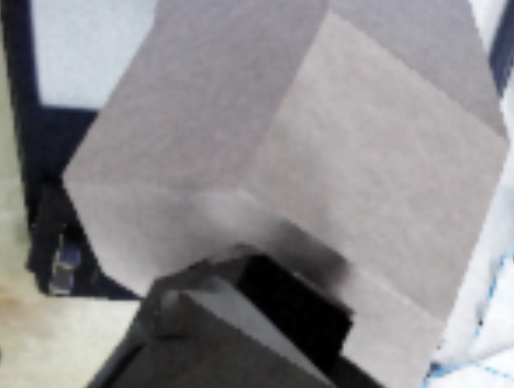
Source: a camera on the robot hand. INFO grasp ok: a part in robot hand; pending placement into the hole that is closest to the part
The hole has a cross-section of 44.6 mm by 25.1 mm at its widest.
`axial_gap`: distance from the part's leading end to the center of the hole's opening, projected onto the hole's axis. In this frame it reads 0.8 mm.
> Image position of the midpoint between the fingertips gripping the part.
[258, 343]
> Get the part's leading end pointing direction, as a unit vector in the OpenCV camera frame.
[0.43, -0.82, 0.37]
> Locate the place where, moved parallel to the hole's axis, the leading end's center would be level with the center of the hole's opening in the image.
[250, 292]
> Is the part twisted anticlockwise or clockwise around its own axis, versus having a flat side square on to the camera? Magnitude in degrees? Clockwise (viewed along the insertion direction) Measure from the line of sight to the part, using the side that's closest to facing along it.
25 degrees clockwise
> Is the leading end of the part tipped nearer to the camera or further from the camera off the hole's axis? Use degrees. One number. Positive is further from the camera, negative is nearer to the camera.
1
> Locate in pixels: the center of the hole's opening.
[249, 297]
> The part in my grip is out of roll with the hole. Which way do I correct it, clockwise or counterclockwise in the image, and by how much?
Counterclockwise, by 7°.
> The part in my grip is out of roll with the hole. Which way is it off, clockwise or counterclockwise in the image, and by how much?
Clockwise, by 7°.
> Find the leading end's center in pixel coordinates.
[248, 296]
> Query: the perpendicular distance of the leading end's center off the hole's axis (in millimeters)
2.6
